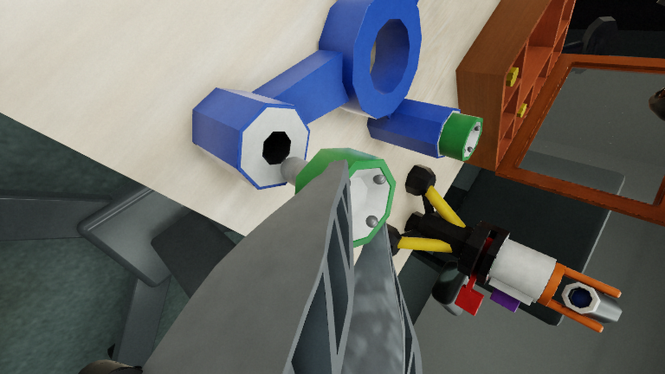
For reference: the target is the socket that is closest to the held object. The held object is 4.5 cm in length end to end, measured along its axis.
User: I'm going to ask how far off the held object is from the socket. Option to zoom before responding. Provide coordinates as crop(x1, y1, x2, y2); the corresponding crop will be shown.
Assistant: crop(240, 110, 340, 210)
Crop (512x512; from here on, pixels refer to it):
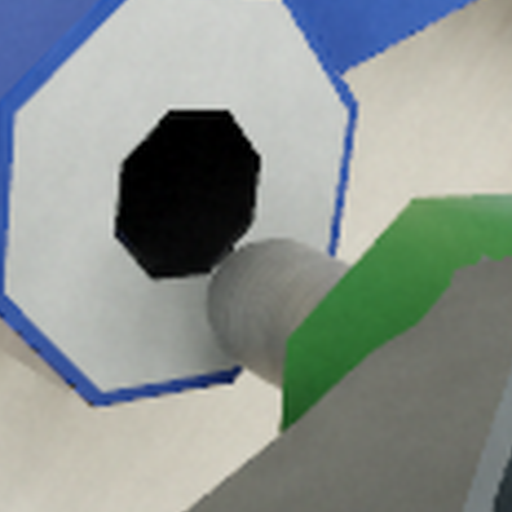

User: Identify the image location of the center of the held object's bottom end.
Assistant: (254, 295)

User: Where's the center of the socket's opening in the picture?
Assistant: (189, 195)

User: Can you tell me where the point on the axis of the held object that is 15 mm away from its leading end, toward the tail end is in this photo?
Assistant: (355, 348)

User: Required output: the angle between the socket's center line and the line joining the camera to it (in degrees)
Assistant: 41°

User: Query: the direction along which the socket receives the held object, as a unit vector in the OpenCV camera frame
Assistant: [-0.73, -0.36, 0.59]

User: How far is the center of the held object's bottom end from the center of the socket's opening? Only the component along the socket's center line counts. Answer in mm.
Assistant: 4.8 mm

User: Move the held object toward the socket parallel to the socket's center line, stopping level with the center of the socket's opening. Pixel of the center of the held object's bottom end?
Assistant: (219, 278)

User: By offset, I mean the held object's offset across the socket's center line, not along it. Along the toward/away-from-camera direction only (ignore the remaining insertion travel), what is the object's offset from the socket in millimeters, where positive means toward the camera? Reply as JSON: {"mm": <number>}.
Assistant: {"mm": -6.9}

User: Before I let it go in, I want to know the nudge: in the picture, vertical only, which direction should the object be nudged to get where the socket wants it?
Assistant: Up

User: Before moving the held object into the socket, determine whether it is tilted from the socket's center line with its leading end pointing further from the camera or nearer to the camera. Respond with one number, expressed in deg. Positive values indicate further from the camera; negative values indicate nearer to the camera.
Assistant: 10

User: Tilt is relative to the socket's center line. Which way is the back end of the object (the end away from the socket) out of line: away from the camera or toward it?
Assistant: Toward it
